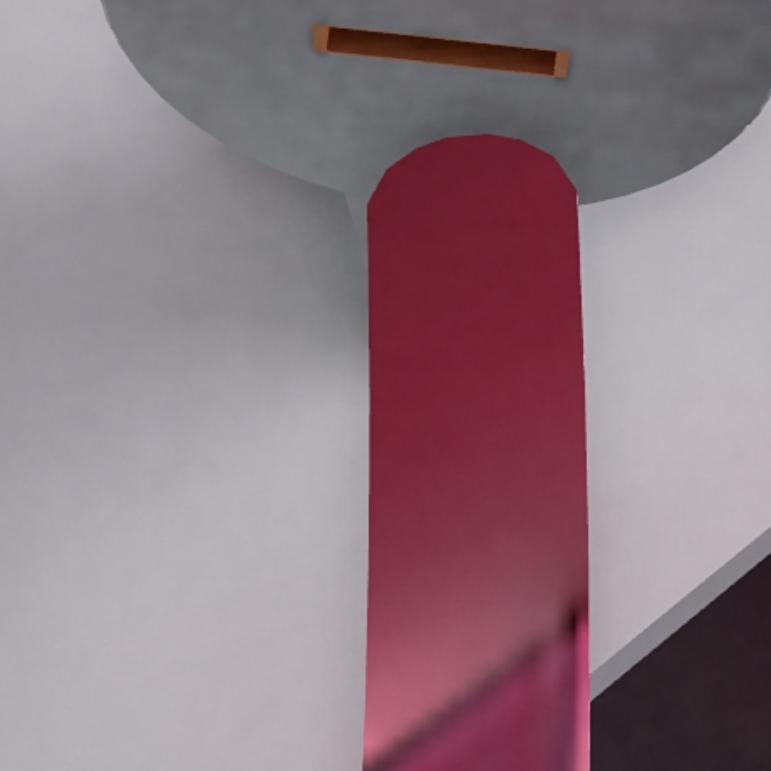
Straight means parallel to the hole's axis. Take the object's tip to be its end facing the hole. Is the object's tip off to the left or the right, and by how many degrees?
The left, 4°
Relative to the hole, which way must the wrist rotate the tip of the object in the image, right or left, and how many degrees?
Right, 4 degrees
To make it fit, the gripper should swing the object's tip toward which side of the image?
Right
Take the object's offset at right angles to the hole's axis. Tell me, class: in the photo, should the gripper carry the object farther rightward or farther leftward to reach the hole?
It should carry it farther leftward.
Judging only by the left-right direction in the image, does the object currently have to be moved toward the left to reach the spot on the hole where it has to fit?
Yes
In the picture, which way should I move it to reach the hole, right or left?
left
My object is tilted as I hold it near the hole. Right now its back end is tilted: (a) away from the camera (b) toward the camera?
a
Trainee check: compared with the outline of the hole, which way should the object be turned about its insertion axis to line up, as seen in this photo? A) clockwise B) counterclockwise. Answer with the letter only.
A
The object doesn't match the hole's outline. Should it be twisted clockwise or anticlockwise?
clockwise
